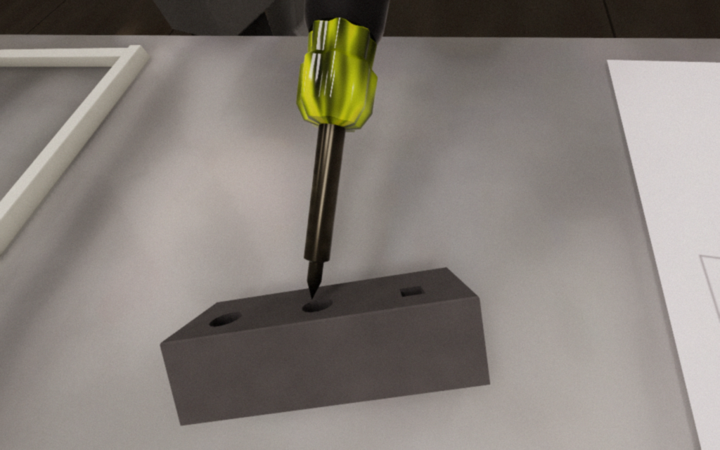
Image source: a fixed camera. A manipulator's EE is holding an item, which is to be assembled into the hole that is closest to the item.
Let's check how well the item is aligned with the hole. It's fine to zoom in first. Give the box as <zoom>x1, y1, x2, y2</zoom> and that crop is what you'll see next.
<zoom>250, 230, 360, 340</zoom>
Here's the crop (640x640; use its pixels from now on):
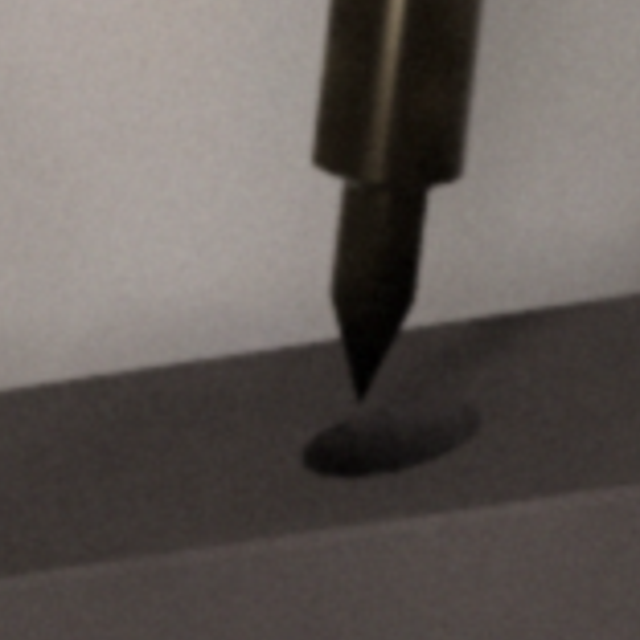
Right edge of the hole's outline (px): (483, 414)
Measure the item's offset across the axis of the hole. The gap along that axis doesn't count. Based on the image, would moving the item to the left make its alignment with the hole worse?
Yes
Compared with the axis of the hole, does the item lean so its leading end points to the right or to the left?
Left
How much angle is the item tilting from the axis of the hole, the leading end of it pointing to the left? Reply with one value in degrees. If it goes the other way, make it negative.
17
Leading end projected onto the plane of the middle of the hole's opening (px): (360, 413)
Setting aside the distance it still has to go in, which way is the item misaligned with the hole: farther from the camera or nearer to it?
Farther
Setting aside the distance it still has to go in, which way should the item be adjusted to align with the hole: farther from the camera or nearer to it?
Nearer
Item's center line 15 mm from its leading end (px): (387, 166)
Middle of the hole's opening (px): (393, 436)
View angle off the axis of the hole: 70°
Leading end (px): (359, 405)
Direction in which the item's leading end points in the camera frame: [-0.13, 0.99, 0.09]
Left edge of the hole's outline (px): (300, 459)
